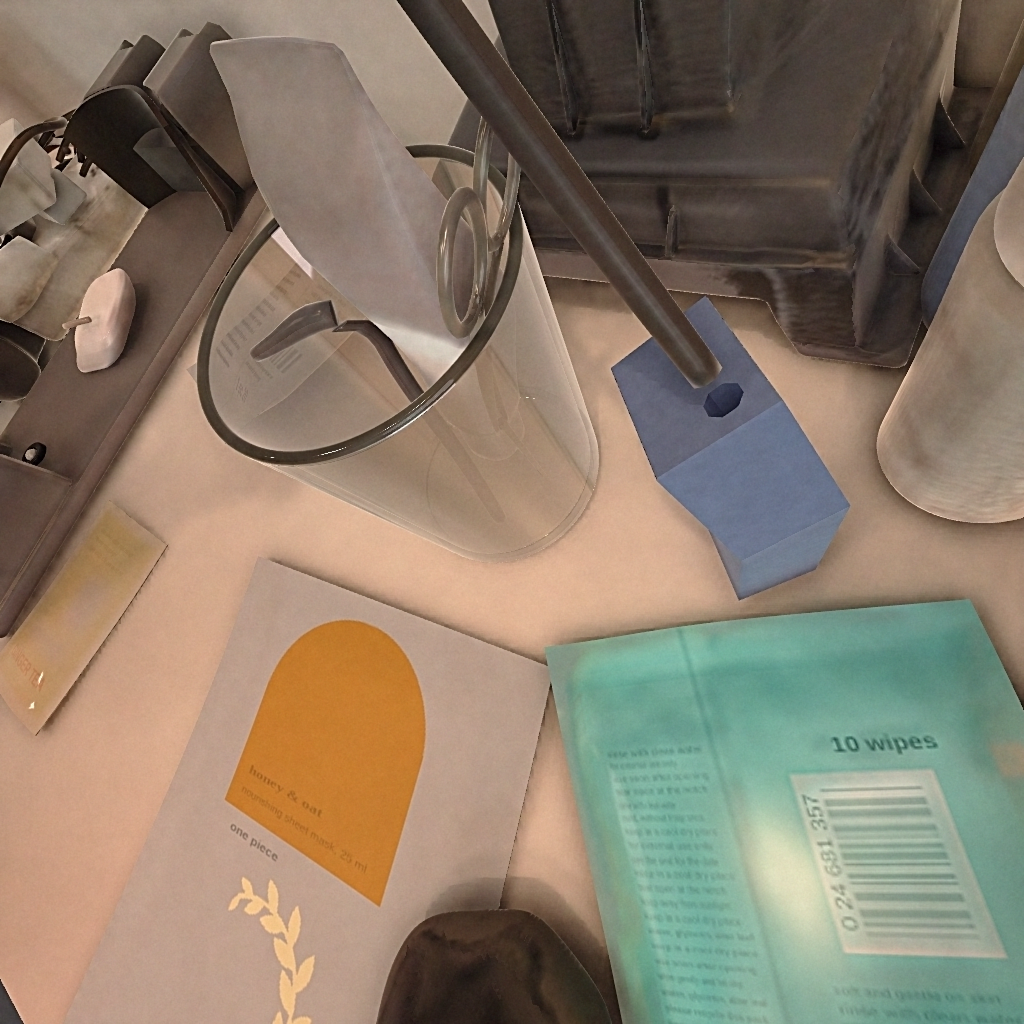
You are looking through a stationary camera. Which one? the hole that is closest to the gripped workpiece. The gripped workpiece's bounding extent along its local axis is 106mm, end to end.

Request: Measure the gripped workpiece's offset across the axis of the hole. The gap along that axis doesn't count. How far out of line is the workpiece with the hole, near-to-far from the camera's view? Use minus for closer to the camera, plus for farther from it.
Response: -1.7 mm
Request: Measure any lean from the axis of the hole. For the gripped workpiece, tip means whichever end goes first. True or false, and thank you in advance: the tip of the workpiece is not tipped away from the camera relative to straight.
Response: True
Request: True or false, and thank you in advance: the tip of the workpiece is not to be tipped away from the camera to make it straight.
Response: False
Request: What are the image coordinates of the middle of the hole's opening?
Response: x=722, y=400
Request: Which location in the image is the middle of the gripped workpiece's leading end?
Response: x=706, y=375
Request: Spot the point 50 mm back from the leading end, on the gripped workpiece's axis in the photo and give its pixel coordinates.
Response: x=482, y=60
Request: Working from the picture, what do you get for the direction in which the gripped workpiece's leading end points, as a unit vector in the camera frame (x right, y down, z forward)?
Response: [0.67, 0.58, 0.46]
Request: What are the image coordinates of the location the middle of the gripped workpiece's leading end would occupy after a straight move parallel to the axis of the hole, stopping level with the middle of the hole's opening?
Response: x=728, y=405
